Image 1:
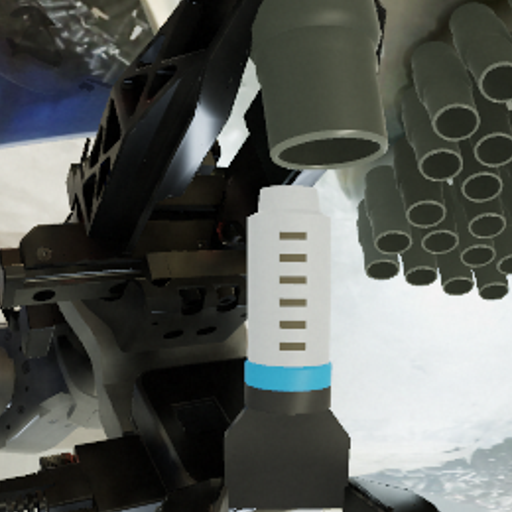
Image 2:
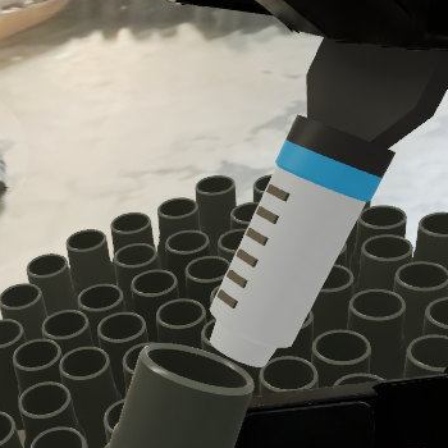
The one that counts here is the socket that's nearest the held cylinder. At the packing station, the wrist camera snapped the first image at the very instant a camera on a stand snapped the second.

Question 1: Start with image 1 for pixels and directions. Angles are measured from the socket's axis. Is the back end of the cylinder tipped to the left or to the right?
left
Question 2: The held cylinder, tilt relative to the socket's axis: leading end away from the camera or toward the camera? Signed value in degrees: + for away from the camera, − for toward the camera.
-4
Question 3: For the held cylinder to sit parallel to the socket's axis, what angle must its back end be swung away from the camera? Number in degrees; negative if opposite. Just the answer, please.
-4
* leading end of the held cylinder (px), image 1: (289, 190)
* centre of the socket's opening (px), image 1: (329, 154)
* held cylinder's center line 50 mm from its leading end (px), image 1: (286, 466)
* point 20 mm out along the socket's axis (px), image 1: (343, 265)
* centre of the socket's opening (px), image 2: (197, 364)
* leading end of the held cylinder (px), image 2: (237, 352)
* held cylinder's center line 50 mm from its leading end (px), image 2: (385, 53)
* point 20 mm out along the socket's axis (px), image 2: (232, 257)
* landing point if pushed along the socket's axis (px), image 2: (227, 383)
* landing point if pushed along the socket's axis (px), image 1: (285, 158)
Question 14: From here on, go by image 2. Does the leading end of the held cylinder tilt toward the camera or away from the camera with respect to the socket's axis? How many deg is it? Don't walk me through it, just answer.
away, 1°
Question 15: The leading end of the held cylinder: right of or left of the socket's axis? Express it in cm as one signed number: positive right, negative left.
0.57
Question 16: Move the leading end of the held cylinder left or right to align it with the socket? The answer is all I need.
left
